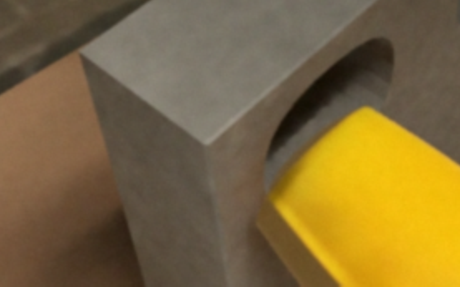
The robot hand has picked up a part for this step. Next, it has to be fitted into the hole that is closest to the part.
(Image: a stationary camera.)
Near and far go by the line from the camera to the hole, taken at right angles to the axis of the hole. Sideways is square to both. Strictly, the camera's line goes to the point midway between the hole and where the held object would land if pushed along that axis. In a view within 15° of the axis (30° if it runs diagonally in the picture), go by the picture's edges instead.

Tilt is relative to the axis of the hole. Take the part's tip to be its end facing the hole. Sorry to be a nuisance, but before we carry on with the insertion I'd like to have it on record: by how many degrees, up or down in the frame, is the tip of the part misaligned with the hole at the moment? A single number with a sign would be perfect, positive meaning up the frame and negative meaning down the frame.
+7°
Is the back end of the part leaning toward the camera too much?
No
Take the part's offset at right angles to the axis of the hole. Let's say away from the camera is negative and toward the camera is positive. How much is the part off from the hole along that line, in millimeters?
+8 mm
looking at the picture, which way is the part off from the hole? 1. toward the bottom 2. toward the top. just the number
1
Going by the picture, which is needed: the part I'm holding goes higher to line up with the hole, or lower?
higher
